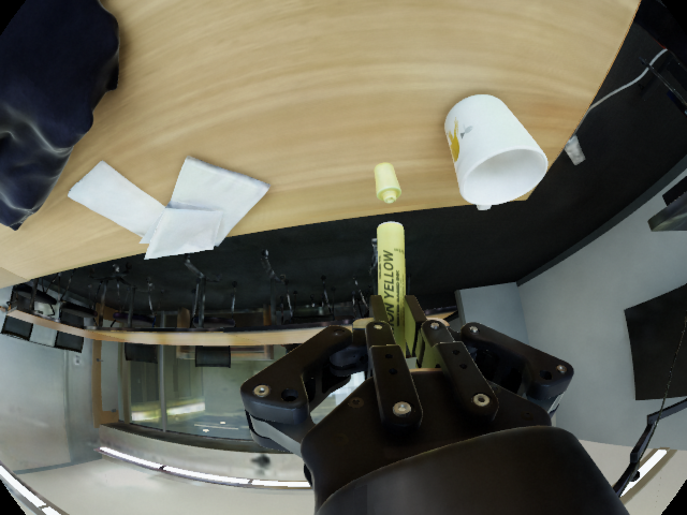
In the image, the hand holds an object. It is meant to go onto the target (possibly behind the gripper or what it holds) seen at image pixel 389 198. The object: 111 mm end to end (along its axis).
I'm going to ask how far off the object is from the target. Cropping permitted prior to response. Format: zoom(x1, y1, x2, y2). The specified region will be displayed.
zoom(360, 170, 470, 280)
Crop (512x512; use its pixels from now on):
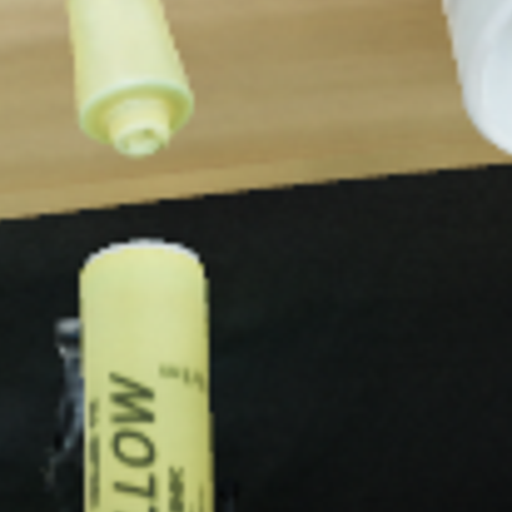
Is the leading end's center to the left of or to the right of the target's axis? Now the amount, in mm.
3.6 mm left
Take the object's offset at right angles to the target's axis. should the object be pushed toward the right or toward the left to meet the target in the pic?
toward the right
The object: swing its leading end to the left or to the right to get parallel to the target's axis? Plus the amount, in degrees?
7° left
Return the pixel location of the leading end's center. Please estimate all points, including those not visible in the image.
x=142, y=267
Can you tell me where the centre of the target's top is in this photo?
x=140, y=132
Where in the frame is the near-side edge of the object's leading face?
x=136, y=239
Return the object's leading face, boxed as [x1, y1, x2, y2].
[81, 239, 203, 292]
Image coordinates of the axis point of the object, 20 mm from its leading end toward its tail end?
x=146, y=393
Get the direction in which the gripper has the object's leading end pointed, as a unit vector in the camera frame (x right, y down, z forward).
[0.03, -0.94, 0.34]
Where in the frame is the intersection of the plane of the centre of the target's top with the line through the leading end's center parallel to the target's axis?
x=117, y=136
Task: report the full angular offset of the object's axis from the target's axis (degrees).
7
